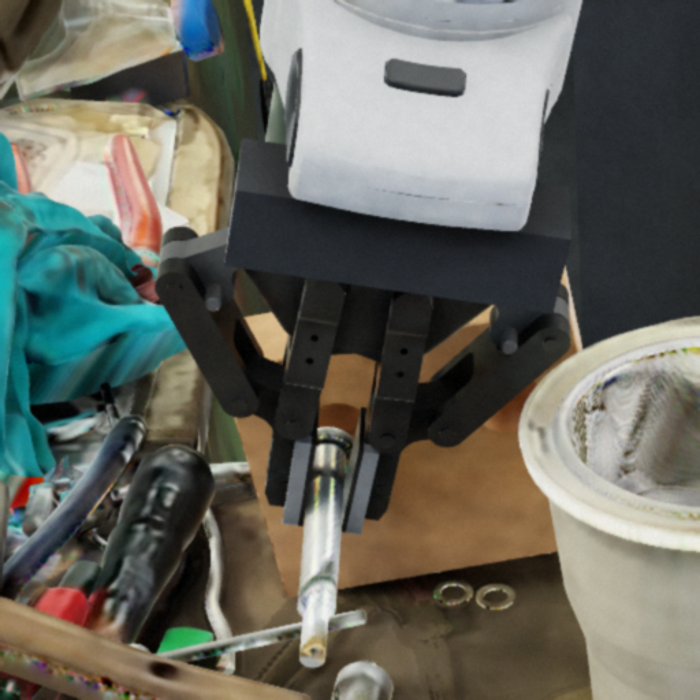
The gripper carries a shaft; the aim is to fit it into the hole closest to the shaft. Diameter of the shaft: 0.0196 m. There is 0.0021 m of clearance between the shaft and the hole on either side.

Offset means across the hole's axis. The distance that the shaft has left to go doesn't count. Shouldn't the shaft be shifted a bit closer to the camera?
No

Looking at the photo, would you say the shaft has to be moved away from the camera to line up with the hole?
Yes

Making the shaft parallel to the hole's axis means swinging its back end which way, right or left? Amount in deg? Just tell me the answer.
right, 1.5°

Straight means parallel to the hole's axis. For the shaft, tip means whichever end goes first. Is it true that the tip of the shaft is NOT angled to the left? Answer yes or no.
yes

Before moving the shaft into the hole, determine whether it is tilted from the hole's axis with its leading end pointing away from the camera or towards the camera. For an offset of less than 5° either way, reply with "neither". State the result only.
towards

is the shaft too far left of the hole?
yes

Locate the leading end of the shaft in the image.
(328, 447)

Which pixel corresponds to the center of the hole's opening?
(337, 433)

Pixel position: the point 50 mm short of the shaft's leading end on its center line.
(320, 552)

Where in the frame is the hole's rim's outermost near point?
(339, 403)

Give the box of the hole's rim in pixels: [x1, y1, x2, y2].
[302, 403, 373, 462]

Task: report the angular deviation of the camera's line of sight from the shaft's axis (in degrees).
42.1°

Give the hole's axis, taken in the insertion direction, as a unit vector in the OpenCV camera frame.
[0.01, -0.53, 0.85]

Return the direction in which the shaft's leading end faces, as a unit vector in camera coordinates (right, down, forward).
[0.04, -0.64, 0.77]

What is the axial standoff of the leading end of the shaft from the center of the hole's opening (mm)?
10 mm

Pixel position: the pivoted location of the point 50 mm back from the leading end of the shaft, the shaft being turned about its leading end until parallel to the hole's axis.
(325, 535)

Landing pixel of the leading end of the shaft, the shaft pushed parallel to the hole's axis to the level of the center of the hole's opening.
(329, 430)
